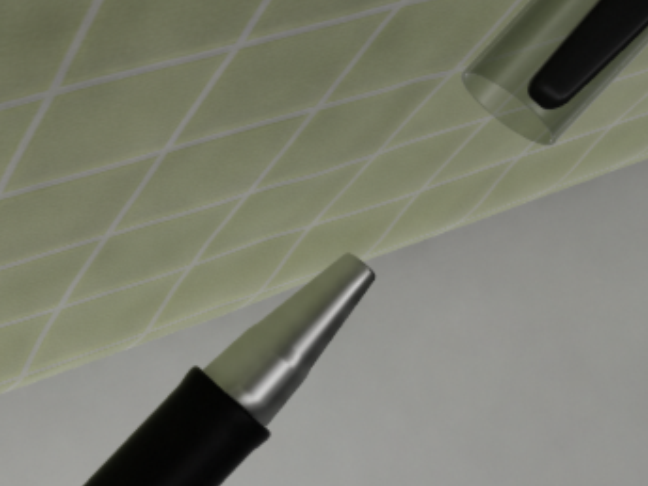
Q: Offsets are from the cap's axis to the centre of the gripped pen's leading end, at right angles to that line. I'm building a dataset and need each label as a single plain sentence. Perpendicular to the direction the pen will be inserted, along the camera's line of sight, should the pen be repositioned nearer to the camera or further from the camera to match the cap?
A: It should be repositioned further from the camera.
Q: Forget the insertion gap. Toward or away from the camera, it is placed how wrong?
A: Too much toward the camera
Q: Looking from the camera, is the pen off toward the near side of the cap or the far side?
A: Near side
